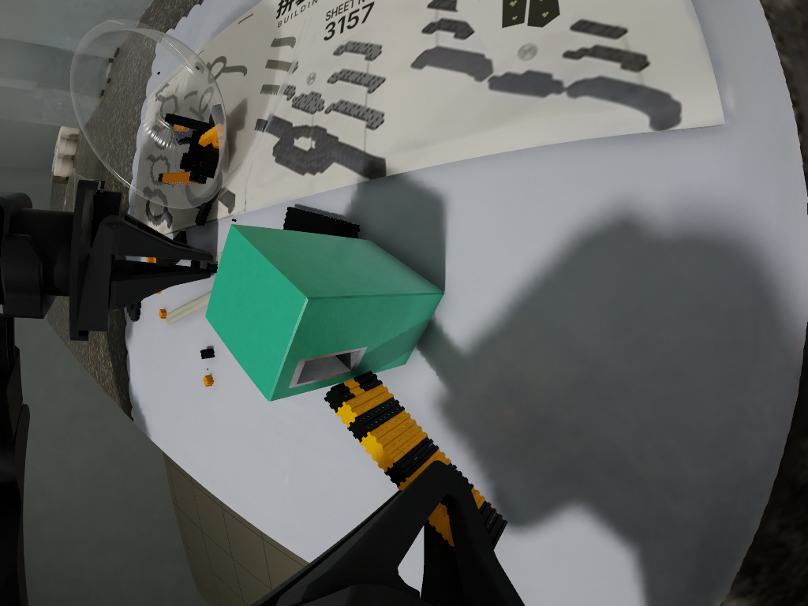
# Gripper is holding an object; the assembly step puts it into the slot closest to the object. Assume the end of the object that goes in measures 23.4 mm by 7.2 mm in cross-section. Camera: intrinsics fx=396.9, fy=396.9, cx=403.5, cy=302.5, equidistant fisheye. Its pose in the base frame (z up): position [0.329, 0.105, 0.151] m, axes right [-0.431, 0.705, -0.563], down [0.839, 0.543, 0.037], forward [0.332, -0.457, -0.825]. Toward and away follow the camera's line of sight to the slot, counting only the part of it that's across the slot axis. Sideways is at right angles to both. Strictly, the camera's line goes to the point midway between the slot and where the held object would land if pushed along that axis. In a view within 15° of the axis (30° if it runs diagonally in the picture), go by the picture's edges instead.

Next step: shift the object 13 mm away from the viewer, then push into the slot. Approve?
No. That move goes the wrong way. Swing the object's tail end 7° toward the top of the picture and 13° toward the viewer, pivoting on its leading end. Move the object 13 mm toward the viewer. Then guide it straight in.
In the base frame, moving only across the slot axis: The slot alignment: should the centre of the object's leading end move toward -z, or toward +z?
+z
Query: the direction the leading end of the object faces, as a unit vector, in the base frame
[-0.22, -0.97, 0.10]
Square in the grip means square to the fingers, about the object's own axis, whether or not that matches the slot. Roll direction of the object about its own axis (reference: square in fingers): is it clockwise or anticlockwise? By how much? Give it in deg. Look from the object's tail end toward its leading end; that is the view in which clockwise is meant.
Clockwise, 2°
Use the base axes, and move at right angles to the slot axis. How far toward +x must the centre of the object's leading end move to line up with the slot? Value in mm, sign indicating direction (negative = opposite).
-8
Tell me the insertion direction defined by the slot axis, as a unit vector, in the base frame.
[0.00, -1.00, 0.00]
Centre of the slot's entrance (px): [330, 366]
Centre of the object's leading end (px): [348, 383]
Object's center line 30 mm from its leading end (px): [402, 448]
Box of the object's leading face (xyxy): [322, 369, 371, 397]
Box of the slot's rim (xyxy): [296, 350, 360, 384]
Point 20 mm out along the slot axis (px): [371, 406]
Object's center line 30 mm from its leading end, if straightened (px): [408, 440]
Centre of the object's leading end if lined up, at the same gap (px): [334, 371]
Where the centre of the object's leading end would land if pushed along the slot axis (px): [343, 378]
